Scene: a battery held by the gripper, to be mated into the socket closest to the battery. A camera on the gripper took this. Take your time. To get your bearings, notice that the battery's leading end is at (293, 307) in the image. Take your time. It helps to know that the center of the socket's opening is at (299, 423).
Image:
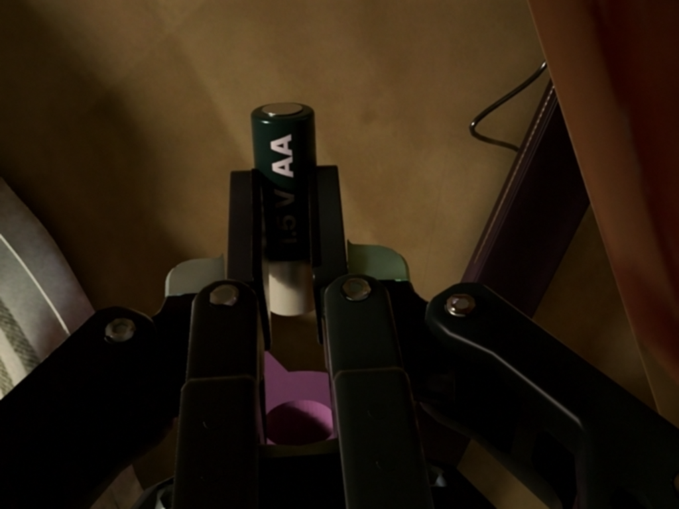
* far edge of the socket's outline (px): (298, 400)
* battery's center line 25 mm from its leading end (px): (288, 214)
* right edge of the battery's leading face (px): (320, 305)
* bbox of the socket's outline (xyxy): [262, 400, 336, 448]
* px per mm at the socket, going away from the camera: 2.5
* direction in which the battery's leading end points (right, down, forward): [0.02, 0.89, 0.45]
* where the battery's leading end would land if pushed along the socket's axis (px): (300, 418)
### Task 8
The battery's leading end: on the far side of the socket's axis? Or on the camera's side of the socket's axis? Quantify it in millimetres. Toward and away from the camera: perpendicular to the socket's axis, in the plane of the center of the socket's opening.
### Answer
2.1 mm to the far side
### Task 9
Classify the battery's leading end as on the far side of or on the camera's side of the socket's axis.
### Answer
far side
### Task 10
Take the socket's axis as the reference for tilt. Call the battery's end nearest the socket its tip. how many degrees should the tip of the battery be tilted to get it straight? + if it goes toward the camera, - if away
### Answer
-2°
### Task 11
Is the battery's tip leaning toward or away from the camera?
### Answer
It's leaning toward the camera.
